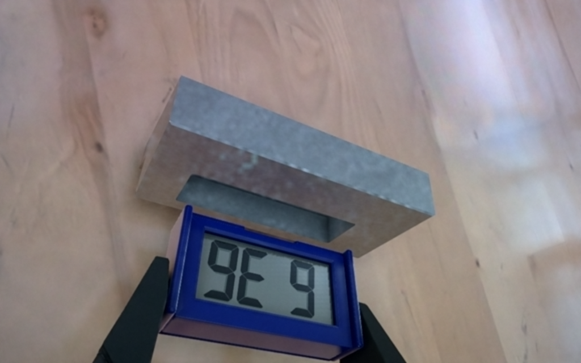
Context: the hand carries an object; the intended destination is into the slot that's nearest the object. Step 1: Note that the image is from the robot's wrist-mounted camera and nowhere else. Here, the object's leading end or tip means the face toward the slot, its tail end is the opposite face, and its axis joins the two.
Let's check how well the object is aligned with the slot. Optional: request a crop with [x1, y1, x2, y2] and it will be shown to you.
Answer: [90, 63, 390, 363]
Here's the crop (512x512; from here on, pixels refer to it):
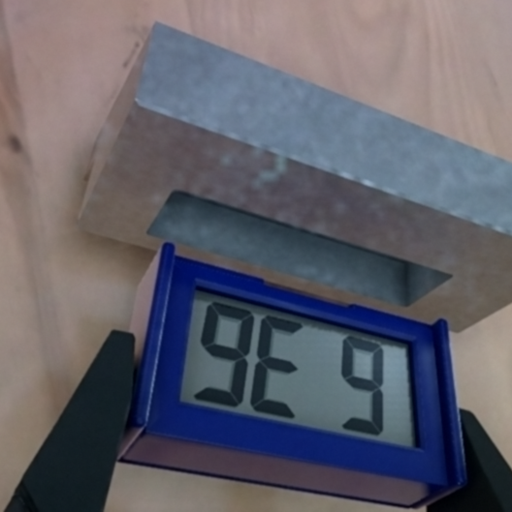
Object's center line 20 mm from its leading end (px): (296, 395)
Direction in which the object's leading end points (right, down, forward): [-0.01, -0.77, 0.64]
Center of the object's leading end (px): (299, 302)
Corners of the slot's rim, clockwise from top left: (174, 187), (455, 275), (406, 308), (144, 234)

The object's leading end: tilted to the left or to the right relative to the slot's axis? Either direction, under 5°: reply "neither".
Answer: neither

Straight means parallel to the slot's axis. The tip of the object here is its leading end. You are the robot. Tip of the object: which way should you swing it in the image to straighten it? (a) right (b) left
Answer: a
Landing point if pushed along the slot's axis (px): (303, 251)

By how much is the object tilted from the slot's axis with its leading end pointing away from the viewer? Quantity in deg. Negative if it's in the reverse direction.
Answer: +6

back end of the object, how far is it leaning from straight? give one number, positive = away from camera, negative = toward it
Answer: -6°
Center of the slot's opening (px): (304, 255)

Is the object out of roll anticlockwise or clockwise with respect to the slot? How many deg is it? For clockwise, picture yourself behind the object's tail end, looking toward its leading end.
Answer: 1° anticlockwise

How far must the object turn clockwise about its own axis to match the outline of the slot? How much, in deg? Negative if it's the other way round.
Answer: +1
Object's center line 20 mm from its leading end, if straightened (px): (291, 399)
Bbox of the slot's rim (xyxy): [144, 187, 455, 308]

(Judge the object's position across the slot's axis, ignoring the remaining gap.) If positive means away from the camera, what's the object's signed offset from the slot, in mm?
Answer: -2 mm

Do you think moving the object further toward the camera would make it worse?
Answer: Yes
